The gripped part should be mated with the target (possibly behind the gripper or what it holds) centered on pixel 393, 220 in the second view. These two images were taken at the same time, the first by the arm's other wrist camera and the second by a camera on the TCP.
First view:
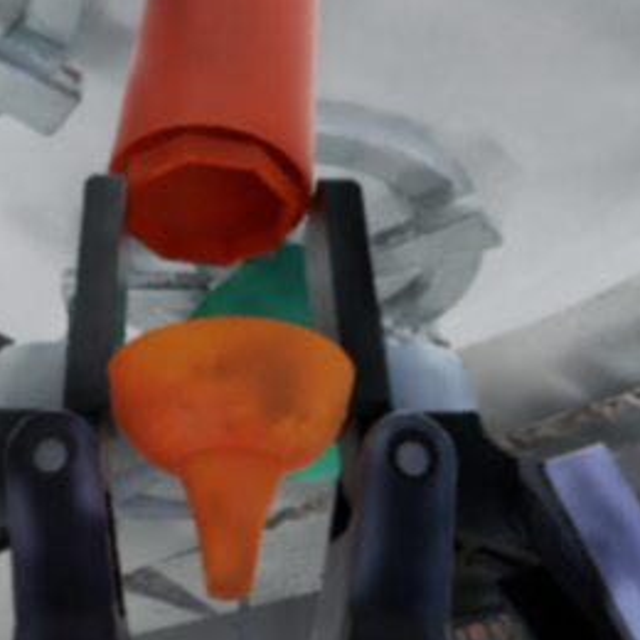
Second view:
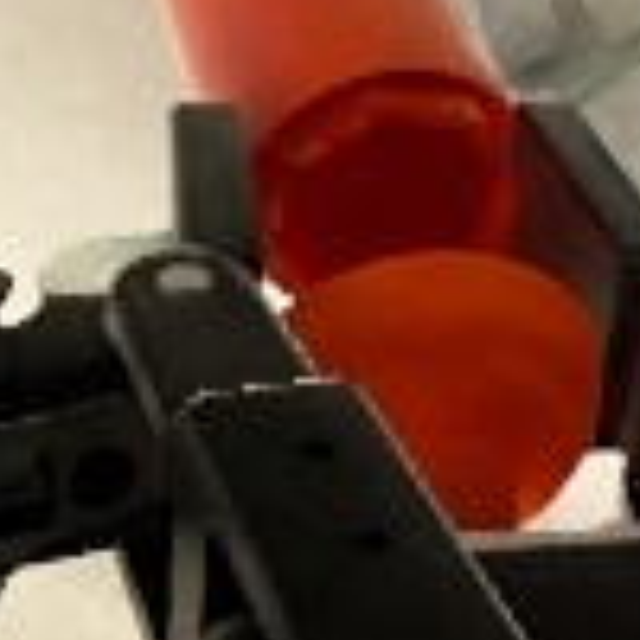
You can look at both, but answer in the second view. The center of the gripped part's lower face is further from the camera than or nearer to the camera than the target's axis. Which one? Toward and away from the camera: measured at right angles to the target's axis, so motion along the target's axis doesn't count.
nearer
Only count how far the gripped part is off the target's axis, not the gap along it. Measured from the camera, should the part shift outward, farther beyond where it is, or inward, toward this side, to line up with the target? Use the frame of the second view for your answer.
Outward
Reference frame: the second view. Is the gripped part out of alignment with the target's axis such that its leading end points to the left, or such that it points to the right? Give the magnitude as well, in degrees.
3 degrees right
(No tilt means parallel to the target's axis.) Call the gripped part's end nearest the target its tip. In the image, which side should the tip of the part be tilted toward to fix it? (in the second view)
Left
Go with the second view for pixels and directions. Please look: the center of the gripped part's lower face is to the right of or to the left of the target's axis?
left
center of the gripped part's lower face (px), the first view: (228, 379)
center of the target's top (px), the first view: (207, 215)
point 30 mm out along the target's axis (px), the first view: (202, 382)
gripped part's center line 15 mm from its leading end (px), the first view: (233, 481)
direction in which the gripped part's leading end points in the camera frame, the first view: [-0.01, -0.77, 0.63]
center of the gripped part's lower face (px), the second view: (416, 393)
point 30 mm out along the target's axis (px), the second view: (455, 411)
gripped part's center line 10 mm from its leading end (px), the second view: (432, 471)
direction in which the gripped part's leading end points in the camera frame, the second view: [-0.01, -0.56, 0.83]
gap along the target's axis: 28.6 mm
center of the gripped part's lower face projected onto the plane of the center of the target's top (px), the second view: (361, 210)
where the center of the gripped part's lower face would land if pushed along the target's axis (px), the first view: (230, 222)
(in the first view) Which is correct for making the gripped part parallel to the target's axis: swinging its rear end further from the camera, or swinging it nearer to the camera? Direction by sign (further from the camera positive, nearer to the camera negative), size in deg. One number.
0
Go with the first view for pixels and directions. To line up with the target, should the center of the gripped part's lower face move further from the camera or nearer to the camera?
nearer
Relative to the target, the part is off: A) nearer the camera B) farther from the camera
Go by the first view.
B
